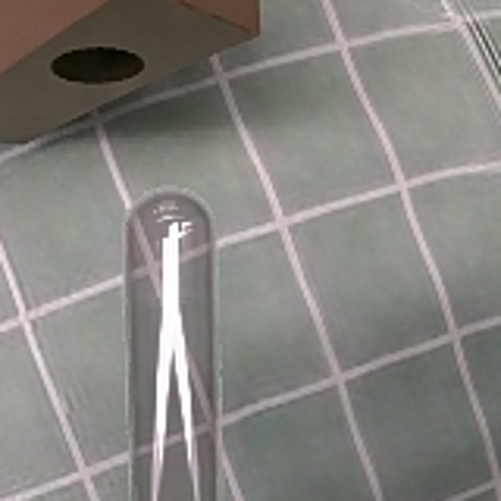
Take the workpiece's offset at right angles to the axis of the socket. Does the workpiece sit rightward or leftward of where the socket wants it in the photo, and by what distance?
Rightward, 15 mm
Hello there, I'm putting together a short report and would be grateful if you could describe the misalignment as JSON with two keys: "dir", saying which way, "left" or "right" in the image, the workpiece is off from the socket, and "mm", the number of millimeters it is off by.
{"dir": "right", "mm": 15}
